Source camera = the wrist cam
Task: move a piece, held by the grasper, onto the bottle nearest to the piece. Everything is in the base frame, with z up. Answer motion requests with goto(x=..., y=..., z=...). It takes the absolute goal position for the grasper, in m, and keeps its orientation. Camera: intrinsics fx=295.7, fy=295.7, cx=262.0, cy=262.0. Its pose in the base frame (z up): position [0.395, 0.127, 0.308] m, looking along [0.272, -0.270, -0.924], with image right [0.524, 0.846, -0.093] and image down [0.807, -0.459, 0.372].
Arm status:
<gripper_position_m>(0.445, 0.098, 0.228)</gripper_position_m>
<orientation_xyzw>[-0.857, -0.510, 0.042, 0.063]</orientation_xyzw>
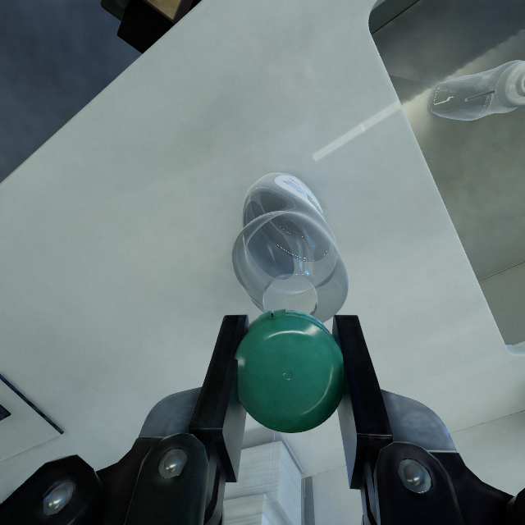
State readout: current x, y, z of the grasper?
(0.445, 0.098, 0.228)

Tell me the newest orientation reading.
[-0.857, -0.510, 0.042, 0.063]
